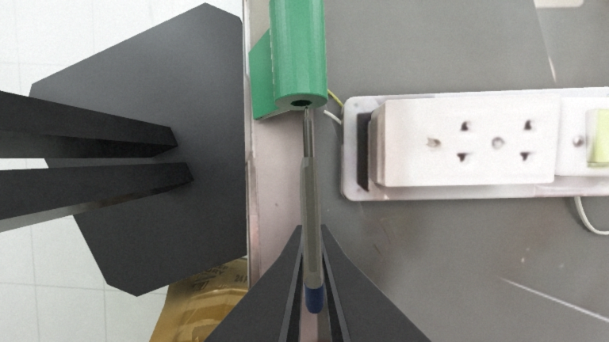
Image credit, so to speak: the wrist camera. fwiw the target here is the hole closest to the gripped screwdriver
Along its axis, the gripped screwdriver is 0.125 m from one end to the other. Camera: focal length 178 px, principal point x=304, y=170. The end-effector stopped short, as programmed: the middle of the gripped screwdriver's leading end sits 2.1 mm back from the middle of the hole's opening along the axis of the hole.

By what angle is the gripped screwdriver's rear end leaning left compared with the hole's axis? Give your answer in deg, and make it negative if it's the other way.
0.6

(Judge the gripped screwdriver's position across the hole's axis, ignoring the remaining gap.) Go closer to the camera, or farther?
Farther.

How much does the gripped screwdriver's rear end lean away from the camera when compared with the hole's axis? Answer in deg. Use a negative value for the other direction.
0.2
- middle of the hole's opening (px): x=301, y=103
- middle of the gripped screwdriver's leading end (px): x=306, y=105
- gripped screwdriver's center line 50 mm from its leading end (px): x=309, y=190
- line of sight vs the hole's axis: 73.5°
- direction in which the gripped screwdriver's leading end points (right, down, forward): [-0.04, -1.00, -0.08]
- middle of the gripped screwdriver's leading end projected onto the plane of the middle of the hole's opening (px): x=306, y=101
